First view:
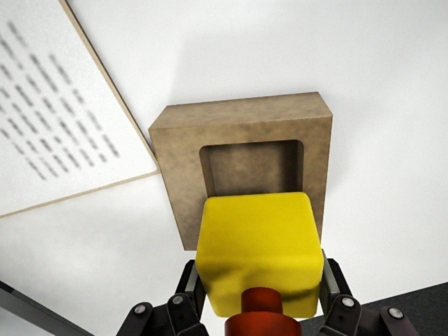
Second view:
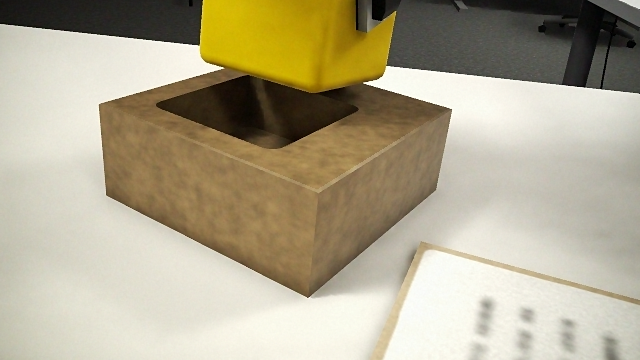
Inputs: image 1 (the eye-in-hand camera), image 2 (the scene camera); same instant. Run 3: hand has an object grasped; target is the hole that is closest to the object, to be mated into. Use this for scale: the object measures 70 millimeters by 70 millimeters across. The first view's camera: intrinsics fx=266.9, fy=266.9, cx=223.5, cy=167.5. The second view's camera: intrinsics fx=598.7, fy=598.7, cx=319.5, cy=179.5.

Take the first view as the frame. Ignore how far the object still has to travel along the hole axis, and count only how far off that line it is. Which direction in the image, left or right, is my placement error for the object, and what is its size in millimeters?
Right, 4.0 mm
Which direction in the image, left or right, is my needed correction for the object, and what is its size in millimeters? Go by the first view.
Left, 4.0 mm
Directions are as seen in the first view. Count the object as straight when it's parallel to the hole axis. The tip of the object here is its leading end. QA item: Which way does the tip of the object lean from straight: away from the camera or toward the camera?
The tip leans 7° toward the camera.
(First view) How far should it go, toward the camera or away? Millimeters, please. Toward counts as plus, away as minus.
+28.2 mm
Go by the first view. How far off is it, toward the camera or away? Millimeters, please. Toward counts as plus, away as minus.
-28.2 mm
